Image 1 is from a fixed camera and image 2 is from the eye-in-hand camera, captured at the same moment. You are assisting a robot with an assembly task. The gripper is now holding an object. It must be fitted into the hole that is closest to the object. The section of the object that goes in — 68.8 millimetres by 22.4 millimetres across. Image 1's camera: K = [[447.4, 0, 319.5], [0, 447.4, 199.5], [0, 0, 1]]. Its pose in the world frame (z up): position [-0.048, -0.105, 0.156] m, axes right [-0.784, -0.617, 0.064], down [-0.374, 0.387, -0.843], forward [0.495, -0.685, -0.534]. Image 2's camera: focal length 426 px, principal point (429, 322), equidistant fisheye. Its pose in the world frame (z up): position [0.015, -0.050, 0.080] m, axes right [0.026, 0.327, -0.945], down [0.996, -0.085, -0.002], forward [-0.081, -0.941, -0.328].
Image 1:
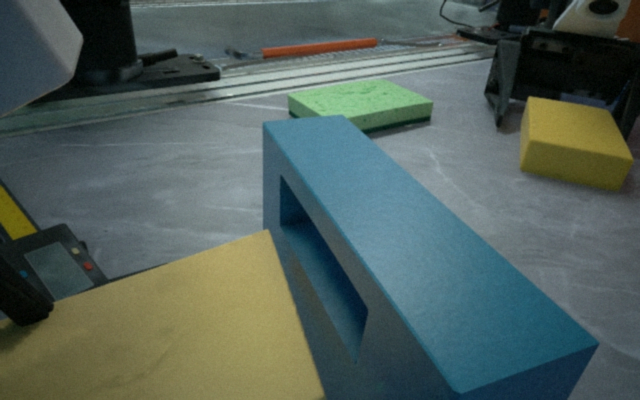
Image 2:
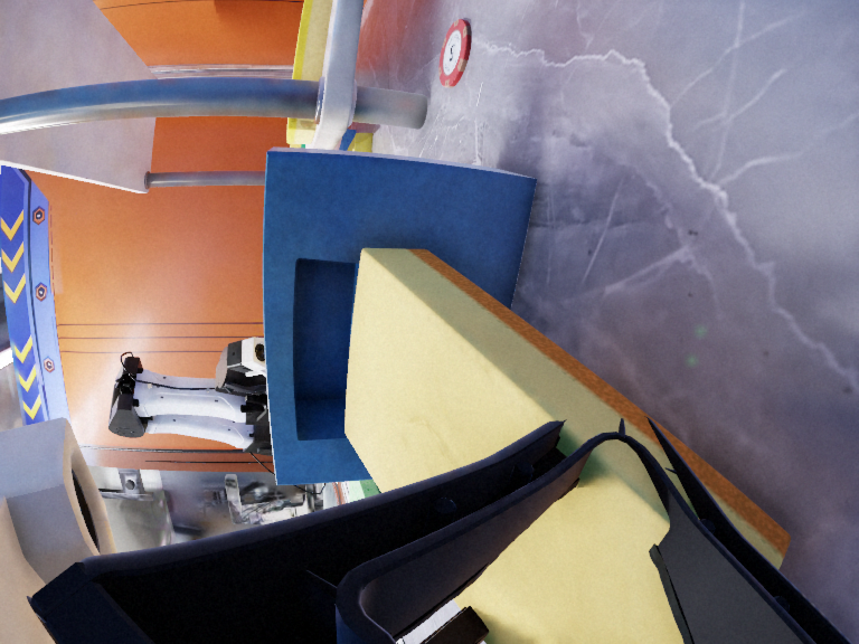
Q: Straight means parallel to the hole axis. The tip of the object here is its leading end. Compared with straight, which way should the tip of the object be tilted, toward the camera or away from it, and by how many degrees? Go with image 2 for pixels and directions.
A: Away from the camera, 9°
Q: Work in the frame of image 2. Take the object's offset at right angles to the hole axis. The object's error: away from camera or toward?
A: Toward the camera.
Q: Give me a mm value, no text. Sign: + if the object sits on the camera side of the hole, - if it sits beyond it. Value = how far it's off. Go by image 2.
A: 3.1
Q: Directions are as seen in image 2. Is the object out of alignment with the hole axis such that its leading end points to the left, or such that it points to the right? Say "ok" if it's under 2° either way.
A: left
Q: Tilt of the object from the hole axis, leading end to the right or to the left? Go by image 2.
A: left
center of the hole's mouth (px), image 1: (313, 256)
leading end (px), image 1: (300, 316)
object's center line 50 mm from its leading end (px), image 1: (139, 375)
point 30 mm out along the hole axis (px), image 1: (216, 276)
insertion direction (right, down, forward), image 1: [0.93, -0.15, 0.35]
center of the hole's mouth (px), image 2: (327, 359)
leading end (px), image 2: (380, 347)
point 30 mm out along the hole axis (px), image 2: (337, 414)
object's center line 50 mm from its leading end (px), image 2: (470, 455)
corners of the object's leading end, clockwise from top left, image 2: (357, 247), (427, 244), (397, 418), (342, 432)
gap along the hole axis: 6.8 mm
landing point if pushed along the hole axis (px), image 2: (376, 337)
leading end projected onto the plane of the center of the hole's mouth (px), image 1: (320, 311)
